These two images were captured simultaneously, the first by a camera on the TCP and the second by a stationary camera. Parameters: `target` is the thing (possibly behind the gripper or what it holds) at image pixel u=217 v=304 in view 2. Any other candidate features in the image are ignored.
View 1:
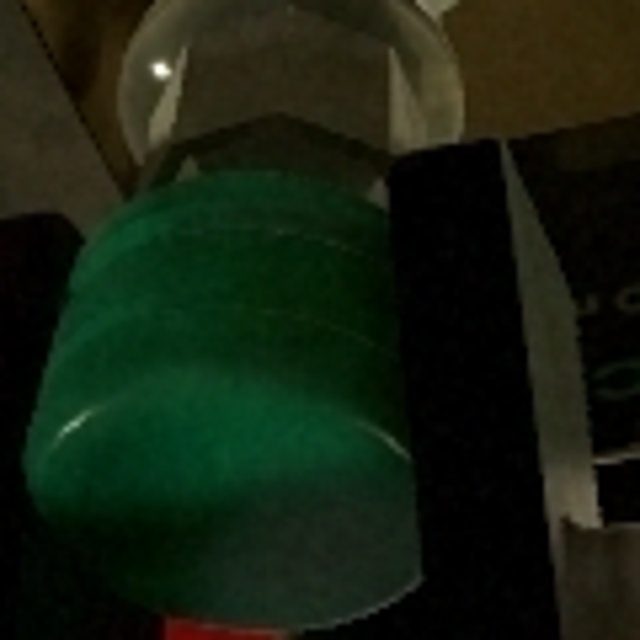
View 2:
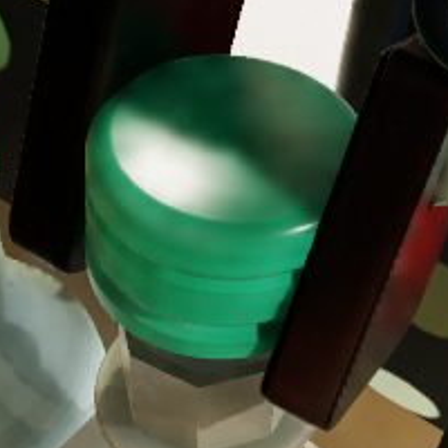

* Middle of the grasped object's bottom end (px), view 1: (265, 319)
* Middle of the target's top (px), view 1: (279, 234)
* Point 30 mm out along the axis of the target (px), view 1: (247, 577)
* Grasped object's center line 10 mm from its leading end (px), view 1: (249, 435)
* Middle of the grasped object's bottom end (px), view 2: (222, 254)
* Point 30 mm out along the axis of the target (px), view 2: (224, 90)
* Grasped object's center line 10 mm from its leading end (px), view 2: (231, 185)
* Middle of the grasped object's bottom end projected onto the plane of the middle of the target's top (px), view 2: (220, 305)
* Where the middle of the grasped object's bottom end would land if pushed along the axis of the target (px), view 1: (273, 236)
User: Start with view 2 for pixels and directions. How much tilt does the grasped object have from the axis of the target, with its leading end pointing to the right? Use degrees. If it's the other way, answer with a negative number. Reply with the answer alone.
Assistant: -3.2
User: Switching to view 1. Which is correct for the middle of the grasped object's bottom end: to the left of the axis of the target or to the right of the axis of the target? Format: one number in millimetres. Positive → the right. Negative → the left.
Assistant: -0.4
